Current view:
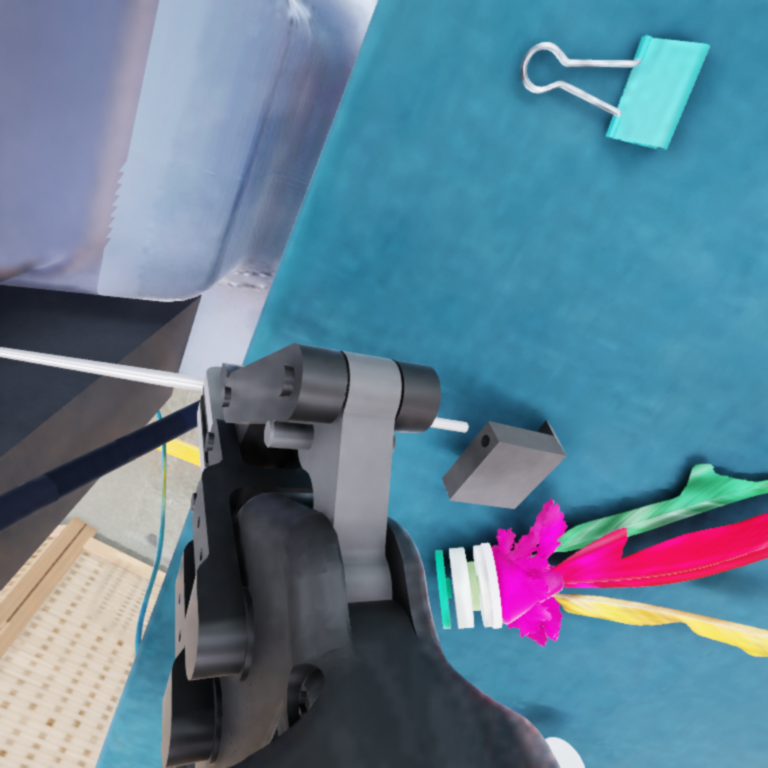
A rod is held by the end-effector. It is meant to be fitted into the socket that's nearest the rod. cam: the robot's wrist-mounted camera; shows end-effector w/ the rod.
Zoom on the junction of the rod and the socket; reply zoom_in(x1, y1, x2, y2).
zoom_in(400, 380, 500, 480)
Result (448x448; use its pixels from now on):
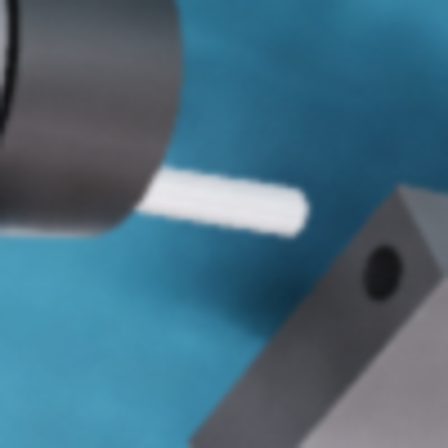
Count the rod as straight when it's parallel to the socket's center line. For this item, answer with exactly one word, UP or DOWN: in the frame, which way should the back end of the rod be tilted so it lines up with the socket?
UP
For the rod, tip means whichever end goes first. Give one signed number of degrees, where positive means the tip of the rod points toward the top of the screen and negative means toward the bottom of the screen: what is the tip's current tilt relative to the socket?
2
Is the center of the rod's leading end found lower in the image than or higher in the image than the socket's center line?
higher
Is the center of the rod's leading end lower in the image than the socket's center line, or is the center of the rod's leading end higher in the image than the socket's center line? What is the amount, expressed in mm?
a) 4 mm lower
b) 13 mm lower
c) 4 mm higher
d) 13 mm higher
c
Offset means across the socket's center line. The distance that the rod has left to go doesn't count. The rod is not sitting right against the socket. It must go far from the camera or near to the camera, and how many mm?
Near to the camera, by 7 mm.
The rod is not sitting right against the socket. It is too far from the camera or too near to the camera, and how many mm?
Too far from the camera, by 7 mm.
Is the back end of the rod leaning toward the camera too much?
No
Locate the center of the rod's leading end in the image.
(297, 213)
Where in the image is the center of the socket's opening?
(382, 273)
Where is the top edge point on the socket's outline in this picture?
(388, 245)
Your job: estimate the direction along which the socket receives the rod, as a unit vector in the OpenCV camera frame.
[0.86, 0.21, 0.46]
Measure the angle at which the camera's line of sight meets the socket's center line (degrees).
50°
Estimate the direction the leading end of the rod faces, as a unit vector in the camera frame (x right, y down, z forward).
[0.90, 0.17, 0.39]
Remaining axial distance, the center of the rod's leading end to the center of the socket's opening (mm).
6 mm
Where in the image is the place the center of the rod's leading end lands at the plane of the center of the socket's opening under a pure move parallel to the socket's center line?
(345, 223)
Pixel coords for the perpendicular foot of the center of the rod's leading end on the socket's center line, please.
(332, 262)
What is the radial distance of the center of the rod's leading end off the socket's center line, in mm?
8 mm
